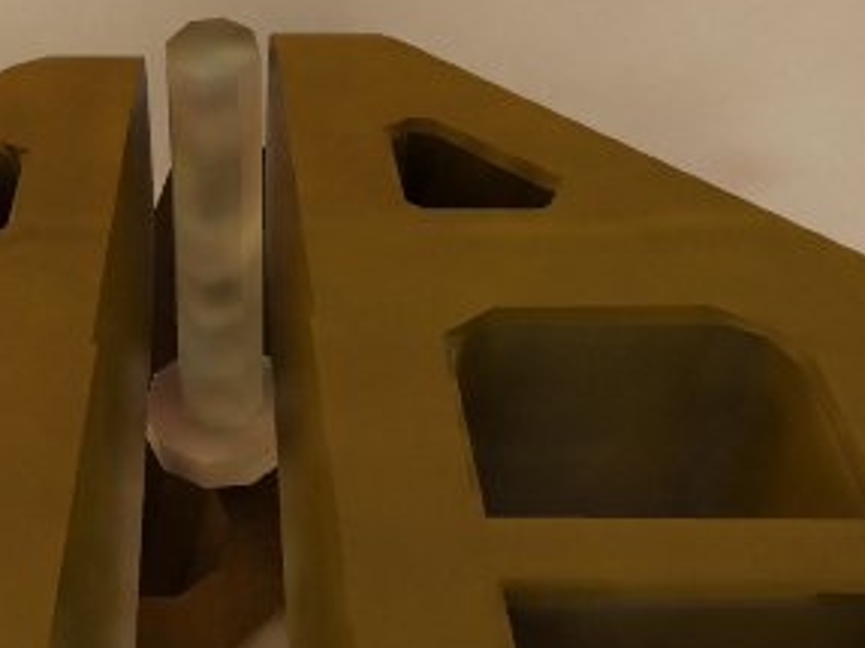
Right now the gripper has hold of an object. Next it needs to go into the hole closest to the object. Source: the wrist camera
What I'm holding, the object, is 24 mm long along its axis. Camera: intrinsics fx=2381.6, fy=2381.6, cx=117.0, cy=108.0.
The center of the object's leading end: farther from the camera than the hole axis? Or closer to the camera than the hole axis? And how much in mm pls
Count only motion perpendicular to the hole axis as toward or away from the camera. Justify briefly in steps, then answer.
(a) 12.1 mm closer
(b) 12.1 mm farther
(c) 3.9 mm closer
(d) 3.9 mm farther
Leading end at (221, 431), hole at (146, 524)
Gap along the axis ≈ 2.8 mm
Pushed straight in, it lands at (214, 464)
Its miss has a component of 73.2 px farther from the camera
Scale that way ≈ 18.57 px/mm
Offset = 73.2 / 18.57 = 3.9 mm
Answer: d
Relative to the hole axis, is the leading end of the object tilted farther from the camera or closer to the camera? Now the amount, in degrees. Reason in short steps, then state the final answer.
If it were straight, the object would be seen about 35° from end-on
It's seen about 40° from end-on
Its tail end leans 40 - 35 = 5° farther from the camera, so its leading end points closer to the camera
Answer: 5 degrees closer
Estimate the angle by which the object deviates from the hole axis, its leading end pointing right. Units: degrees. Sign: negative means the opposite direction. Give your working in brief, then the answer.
Leading end at (221, 431)
20 mm back along its center line: (215, 105)
If it were straight, that would be at (287, 146)
The difference has a component of 78.8 px left
At about 25.4 px/mm, that's 78.8 / 25.4 = 3.1 mm
Its tail end leans asin(3.1 / 20) = 9° that way, so its leading end points right
Answer: 9
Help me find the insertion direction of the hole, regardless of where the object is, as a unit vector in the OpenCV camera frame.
[-0.10, 0.66, 0.75]
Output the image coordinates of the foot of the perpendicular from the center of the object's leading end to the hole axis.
(152, 491)
